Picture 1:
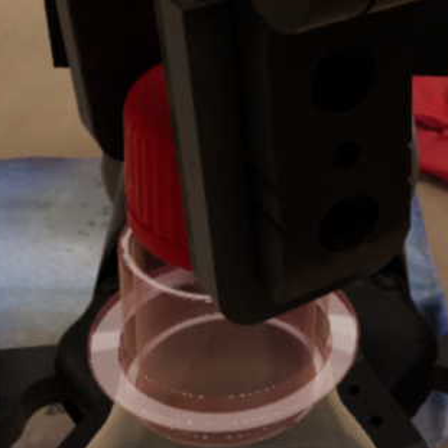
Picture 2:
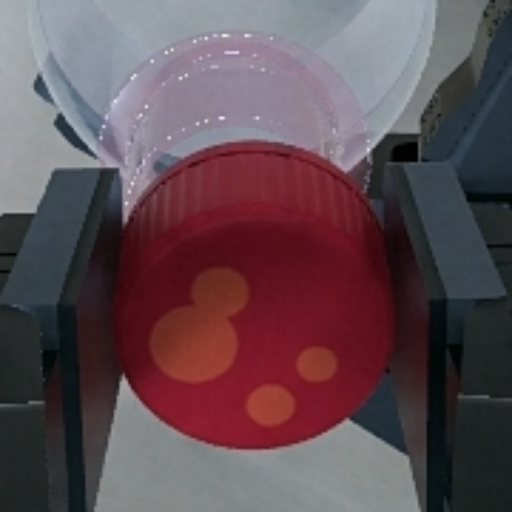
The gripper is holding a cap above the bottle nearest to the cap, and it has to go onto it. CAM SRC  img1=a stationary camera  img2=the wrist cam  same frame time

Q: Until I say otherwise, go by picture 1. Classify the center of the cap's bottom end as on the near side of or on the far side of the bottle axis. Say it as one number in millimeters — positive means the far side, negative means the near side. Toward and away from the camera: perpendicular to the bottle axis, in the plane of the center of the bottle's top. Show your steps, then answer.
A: Picture 1: leading end at (254, 206), bottle at (227, 236)
Picture 2: leading end at (252, 260), bottle at (234, 217)
Let g be the gap along the axis, d the offset away from picture 1's camera, and s the offset to the right in picture 1
s ≈ 3.2 mm
In picture 1 it looks 3.5 mm out along the axis: 0.82 g + 0.57 d - 0.01 s = 3.5
In picture 2 it looks 1.7 mm across the axis (right is positive): 0.9 d - 0.44 s = 1.7
Solving: g = 1.9 mm, d = 3.5 mm
=> +3.5
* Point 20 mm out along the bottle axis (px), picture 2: (239, 311)
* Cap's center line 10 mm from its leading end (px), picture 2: (254, 307)
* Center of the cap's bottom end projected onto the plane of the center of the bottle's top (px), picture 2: (252, 252)
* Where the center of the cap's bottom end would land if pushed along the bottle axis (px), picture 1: (254, 218)
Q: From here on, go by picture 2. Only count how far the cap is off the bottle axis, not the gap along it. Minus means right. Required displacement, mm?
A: 1.7 mm
